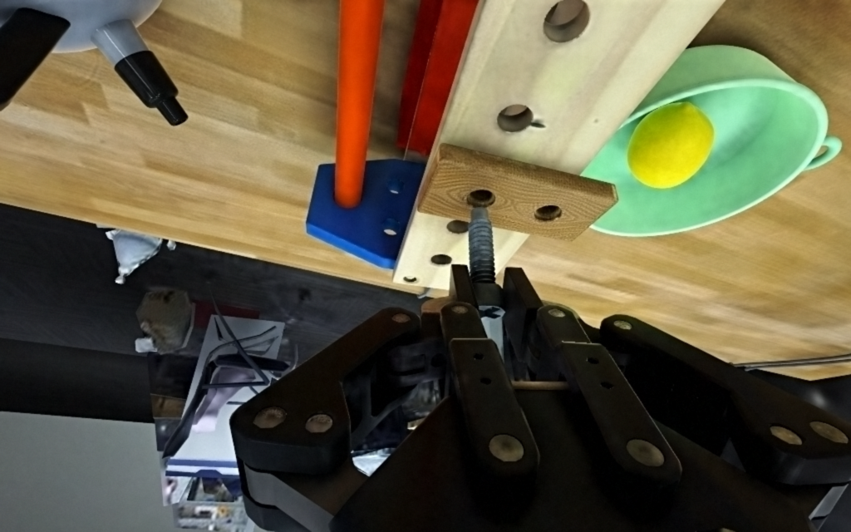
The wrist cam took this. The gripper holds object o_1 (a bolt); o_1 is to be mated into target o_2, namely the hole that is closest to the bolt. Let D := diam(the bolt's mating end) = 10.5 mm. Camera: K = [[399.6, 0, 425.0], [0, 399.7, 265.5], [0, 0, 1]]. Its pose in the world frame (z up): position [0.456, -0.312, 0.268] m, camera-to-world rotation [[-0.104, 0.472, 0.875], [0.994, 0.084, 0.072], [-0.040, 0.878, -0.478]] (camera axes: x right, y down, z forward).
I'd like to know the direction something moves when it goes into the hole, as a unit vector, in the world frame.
[0.00, 0.00, -1.00]

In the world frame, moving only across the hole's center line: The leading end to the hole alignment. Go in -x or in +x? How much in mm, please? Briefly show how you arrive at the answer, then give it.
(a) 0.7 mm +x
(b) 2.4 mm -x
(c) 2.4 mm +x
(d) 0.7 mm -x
Move right ≈ 0.8 mm, along [-0.24, 0.97, 0.00]
Move away from the camera ≈ -2.3 mm, along [0.97, 0.24, 0.00]
x: 0.8 × -0.24 + -2.3 × 0.97 = -2.4 mm
Answer: b

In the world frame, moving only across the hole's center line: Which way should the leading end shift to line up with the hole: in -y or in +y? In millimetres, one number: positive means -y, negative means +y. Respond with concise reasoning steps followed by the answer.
Move right ≈ 0.8 mm, along [-0.24, 0.97, 0.00]
Move away from the camera ≈ -2.3 mm, along [0.97, 0.24, 0.00]
y: 0.8 × 0.97 + -2.3 × 0.24 = 0.2 mm
Answer: -0.2

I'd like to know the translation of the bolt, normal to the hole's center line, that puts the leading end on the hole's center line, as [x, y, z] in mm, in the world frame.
[-2.4, 0.2, 0.0]
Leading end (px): [479, 211]
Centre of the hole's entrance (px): [480, 199]
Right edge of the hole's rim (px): [494, 198]
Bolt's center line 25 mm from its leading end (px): [481, 256]
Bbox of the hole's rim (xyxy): [466, 190, 494, 207]
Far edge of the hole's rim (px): [480, 207]
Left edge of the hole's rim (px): [466, 200]
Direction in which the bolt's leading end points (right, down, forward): [0.02, -0.88, 0.48]
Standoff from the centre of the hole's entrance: 5.5 mm
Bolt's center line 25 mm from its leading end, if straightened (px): [480, 256]
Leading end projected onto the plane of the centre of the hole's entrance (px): [479, 202]
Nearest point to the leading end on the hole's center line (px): [480, 208]
